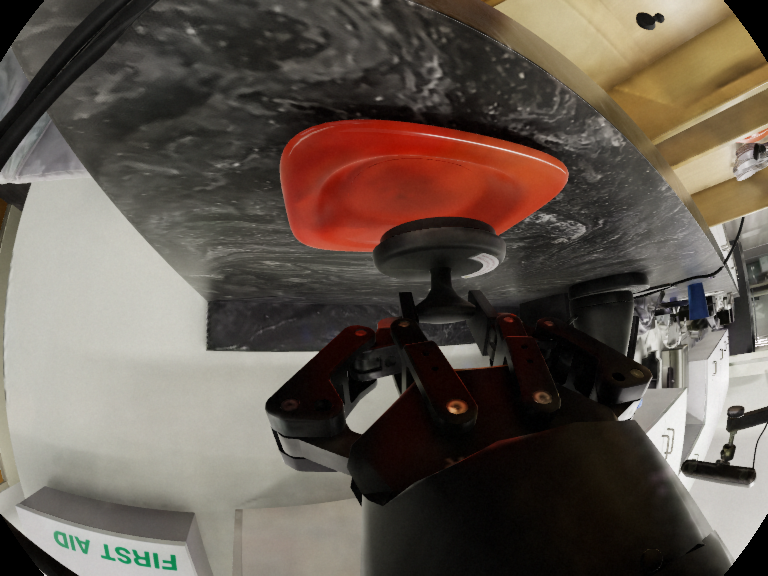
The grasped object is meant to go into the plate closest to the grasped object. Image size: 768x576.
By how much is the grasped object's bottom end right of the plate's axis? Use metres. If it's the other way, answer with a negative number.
0.0125
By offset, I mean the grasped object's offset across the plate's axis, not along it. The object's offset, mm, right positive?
12.5 mm
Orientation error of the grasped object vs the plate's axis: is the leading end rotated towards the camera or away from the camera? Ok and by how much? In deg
1 degree away
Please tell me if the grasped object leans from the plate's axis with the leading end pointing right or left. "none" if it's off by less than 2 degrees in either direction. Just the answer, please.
none
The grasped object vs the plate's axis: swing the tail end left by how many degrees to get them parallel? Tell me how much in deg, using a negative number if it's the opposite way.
-1
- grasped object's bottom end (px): (438, 240)
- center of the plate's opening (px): (414, 216)
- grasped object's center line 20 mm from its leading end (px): (440, 274)
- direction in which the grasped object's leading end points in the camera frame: [-0.03, -0.98, 0.20]
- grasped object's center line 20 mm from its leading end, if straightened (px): (441, 274)
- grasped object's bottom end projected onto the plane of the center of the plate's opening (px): (435, 213)
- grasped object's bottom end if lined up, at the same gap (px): (416, 243)
